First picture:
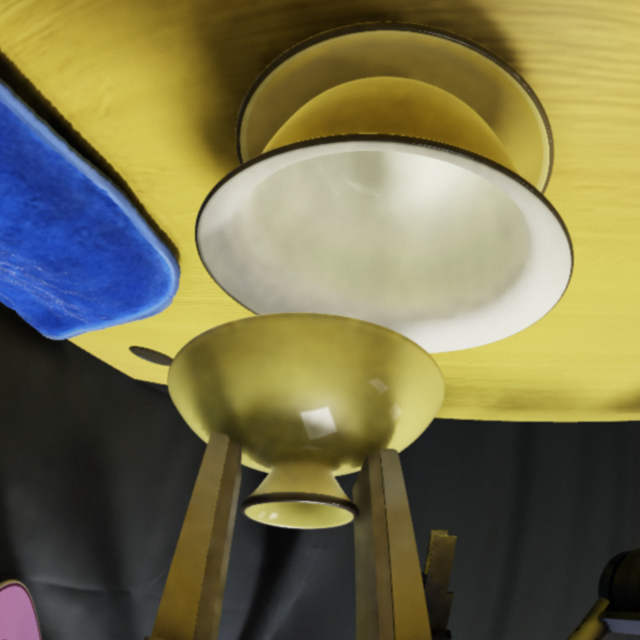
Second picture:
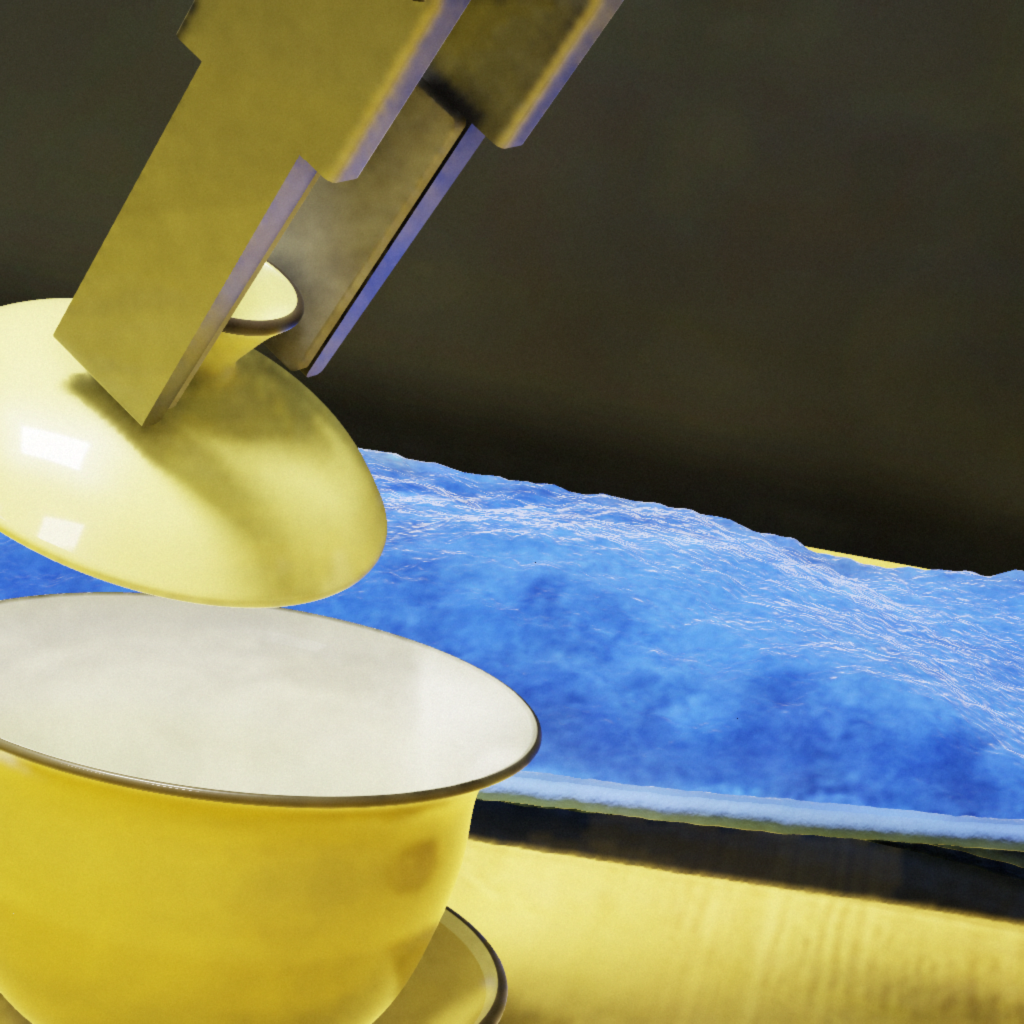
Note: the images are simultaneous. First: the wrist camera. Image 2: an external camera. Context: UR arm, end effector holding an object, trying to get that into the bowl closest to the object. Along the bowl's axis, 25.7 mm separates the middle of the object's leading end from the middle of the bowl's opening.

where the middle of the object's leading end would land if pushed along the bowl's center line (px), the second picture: [123, 625]
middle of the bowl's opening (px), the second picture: [226, 686]
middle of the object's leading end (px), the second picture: [143, 459]
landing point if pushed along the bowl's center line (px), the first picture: [320, 319]
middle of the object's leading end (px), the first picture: [305, 403]
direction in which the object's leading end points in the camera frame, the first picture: [0.06, -0.70, 0.71]
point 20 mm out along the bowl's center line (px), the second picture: [244, 550]
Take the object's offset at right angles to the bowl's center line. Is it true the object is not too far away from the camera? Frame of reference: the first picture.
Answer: No
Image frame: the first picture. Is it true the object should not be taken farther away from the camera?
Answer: Yes
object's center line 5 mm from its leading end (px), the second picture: [154, 431]
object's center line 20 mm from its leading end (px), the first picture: [301, 471]
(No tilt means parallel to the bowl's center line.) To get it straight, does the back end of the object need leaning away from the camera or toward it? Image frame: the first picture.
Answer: Away from the camera
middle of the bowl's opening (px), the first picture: [380, 284]
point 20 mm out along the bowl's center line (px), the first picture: [371, 364]
